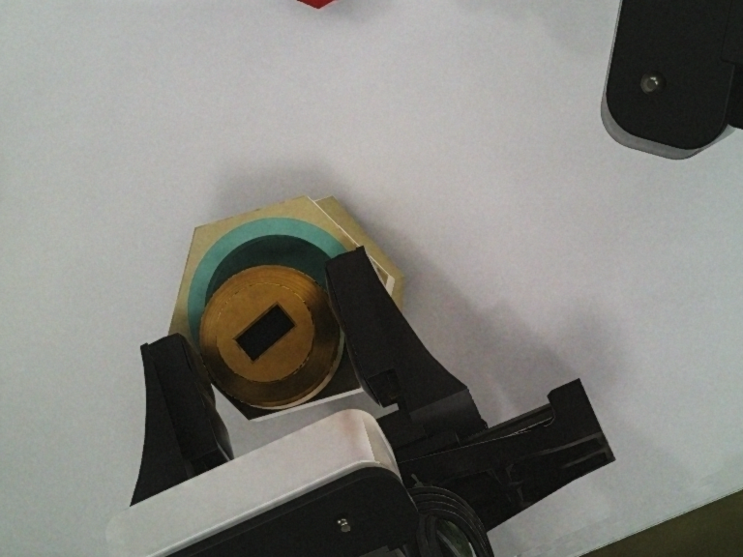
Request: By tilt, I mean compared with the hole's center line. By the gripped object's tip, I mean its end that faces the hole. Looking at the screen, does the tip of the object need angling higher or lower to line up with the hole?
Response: Higher
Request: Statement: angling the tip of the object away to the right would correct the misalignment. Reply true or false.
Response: false
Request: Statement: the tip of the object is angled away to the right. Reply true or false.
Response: true
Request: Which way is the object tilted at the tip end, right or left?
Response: Right
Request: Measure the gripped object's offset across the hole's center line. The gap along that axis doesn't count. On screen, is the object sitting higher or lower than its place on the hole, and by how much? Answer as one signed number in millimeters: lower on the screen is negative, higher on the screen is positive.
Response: -10 mm
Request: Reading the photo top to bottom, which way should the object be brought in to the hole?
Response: Toward the top
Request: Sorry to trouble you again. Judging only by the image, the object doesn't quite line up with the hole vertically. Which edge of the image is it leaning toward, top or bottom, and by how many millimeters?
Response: Bottom, 10 mm
